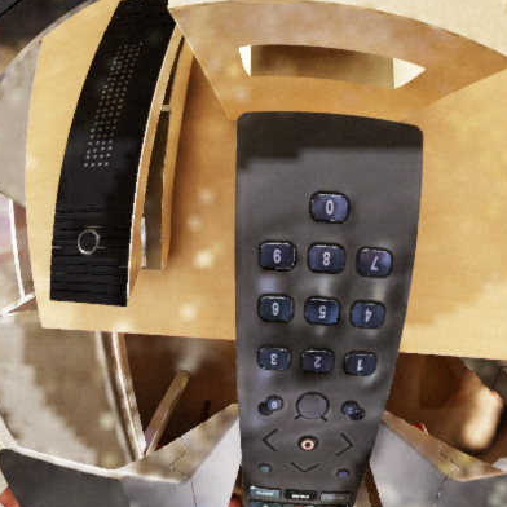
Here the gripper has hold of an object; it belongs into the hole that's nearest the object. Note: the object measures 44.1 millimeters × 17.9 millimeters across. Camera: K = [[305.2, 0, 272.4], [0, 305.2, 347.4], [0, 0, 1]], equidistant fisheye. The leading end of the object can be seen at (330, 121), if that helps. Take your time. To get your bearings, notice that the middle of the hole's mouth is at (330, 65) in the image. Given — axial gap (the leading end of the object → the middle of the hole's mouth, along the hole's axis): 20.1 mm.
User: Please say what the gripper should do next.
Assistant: Turn the object 6 degrees clockwise, as seen from its rear end. Shift the object 5.7 mm further from the camera. Then guide it straight in.
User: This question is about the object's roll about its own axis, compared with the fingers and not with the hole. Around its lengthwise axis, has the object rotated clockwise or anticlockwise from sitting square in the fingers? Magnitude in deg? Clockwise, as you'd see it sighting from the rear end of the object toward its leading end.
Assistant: 4 degrees anticlockwise
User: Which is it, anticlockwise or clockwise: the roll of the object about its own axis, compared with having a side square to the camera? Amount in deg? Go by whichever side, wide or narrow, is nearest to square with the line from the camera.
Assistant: 4 degrees clockwise
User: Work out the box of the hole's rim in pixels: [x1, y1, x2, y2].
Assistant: [238, 45, 428, 90]
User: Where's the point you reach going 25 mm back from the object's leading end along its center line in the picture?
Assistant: (326, 214)
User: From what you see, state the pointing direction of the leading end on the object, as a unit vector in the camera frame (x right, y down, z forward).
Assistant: [0.03, -0.90, -0.43]
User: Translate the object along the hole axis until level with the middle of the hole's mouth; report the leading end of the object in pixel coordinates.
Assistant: (329, 56)
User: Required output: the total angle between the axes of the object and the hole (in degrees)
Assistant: 2
